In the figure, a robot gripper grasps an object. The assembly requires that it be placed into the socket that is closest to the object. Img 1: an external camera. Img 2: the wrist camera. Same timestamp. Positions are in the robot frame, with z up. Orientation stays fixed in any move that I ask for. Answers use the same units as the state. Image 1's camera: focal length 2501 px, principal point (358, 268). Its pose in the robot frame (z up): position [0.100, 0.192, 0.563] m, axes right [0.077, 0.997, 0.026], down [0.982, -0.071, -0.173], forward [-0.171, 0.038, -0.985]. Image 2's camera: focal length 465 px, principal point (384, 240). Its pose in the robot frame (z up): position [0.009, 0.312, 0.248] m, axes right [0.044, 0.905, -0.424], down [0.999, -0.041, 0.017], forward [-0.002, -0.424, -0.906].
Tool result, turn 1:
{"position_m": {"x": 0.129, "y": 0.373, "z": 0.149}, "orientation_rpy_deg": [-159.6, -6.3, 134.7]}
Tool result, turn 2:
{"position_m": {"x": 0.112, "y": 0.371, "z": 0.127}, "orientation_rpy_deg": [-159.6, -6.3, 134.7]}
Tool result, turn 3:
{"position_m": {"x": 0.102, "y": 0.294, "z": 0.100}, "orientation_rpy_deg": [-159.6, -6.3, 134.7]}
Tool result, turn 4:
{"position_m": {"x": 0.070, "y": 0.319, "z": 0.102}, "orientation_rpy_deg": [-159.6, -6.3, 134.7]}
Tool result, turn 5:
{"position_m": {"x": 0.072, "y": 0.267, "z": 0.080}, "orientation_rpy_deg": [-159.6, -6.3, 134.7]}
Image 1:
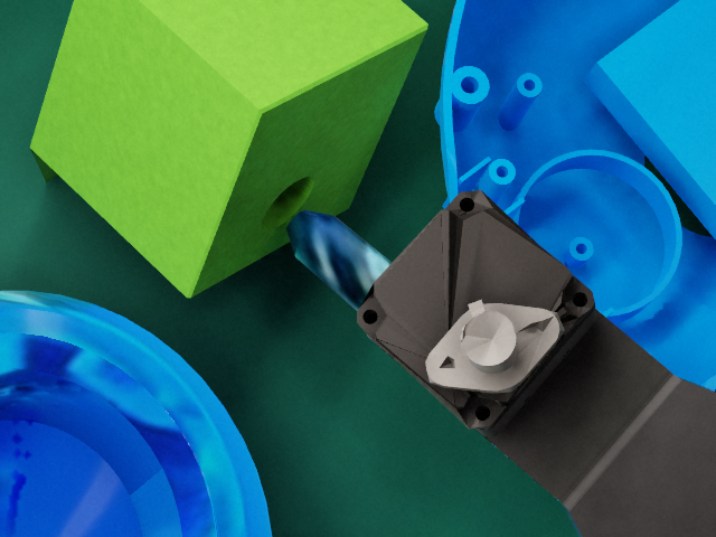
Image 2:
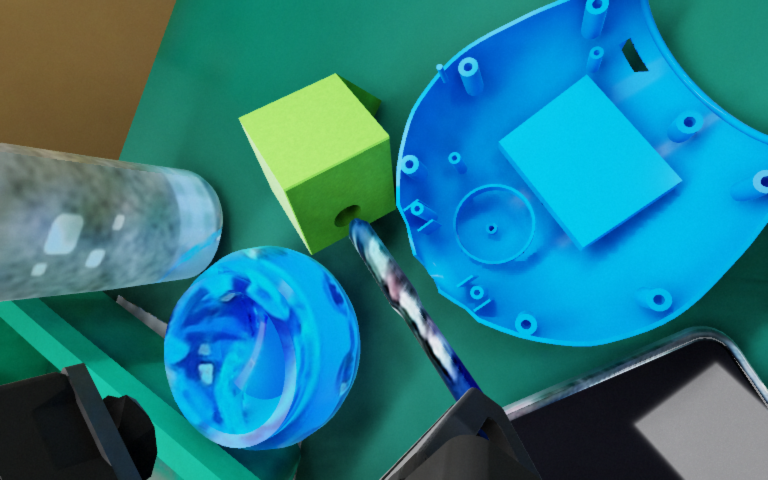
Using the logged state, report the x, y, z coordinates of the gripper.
{"x": 0.072, "y": 0.267, "z": 0.080}

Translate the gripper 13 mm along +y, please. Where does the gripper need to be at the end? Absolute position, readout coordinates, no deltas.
{"x": 0.072, "y": 0.280, "z": 0.080}

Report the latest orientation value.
[-159.6, -6.3, 134.7]

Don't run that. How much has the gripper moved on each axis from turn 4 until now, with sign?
{"x": 0.002, "y": -0.052, "z": -0.022}

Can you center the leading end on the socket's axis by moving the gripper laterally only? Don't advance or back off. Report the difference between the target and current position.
{"x": -0.001, "y": 0.000, "z": 0.004}
